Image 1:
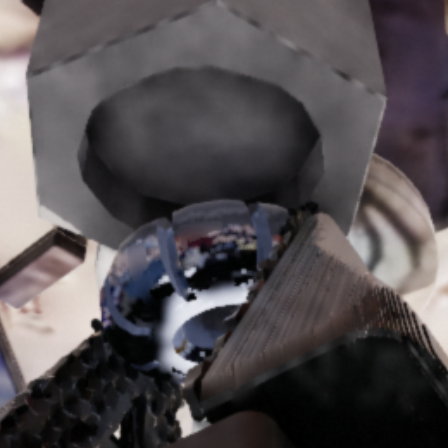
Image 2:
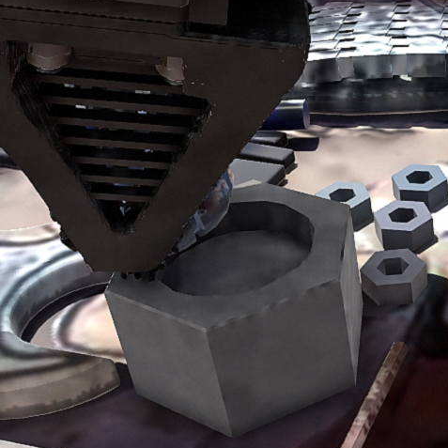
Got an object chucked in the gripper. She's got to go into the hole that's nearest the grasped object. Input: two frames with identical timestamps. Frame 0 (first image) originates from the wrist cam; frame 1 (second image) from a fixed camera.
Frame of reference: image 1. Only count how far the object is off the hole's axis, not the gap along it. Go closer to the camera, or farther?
Closer.
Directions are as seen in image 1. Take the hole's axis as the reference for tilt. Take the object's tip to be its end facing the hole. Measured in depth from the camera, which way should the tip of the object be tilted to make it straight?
Away from the camera
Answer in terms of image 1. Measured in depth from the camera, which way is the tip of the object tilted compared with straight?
Toward the camera
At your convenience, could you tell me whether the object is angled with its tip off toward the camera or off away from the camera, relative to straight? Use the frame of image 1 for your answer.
Toward
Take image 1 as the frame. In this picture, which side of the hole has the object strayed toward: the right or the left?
It has strayed toward the right.
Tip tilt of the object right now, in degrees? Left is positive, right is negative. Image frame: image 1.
+10.1°
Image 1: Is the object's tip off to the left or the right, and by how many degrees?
The left, 10.1°
